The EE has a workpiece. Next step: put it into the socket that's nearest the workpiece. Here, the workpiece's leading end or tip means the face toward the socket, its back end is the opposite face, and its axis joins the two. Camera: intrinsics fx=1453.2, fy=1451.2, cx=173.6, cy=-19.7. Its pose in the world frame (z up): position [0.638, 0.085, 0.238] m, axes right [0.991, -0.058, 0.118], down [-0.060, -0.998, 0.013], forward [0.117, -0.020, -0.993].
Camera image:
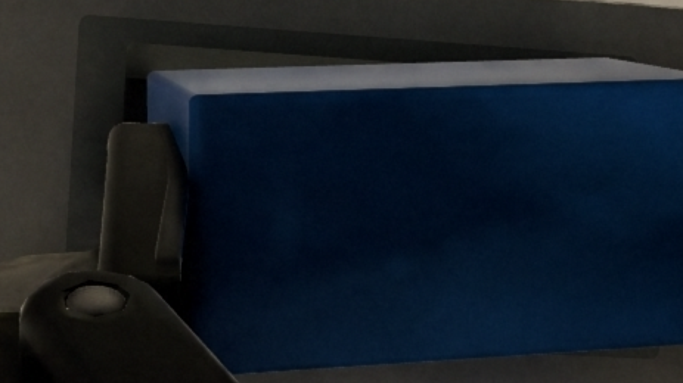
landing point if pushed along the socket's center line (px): x=368, y=189
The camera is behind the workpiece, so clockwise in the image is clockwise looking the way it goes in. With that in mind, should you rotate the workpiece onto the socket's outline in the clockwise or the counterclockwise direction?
Rotate it in the clockwise direction.
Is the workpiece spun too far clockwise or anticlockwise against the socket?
anticlockwise
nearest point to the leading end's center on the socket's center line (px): x=383, y=175
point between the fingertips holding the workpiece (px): x=424, y=188
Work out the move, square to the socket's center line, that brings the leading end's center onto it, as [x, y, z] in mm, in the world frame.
[-0.1, 0.5, -0.2]
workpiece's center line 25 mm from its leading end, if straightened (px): x=452, y=135
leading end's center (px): x=384, y=179
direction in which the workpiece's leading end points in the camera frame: [-0.17, -0.04, 0.98]
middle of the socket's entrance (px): x=367, y=185
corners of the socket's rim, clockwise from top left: x=126, y=42, x=595, y=77, x=612, y=330, x=114, y=306
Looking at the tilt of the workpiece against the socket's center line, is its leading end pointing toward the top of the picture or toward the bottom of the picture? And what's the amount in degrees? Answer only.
up, 21°
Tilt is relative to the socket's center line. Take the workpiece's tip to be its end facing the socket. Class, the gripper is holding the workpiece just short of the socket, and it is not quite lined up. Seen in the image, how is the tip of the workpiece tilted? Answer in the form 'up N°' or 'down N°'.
up 21°
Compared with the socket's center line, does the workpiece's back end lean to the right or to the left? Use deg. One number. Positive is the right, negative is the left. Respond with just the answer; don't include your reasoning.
+2
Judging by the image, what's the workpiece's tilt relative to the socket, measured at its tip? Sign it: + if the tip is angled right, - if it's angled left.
-2°
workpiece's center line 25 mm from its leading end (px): x=458, y=220
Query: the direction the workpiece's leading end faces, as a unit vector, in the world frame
[-0.05, 0.03, -1.00]
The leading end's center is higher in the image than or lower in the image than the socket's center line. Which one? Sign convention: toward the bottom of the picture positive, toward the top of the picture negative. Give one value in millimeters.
+0.5
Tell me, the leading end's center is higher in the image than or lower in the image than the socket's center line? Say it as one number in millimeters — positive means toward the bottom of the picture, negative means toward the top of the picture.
+0.5
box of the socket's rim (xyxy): [114, 42, 612, 330]
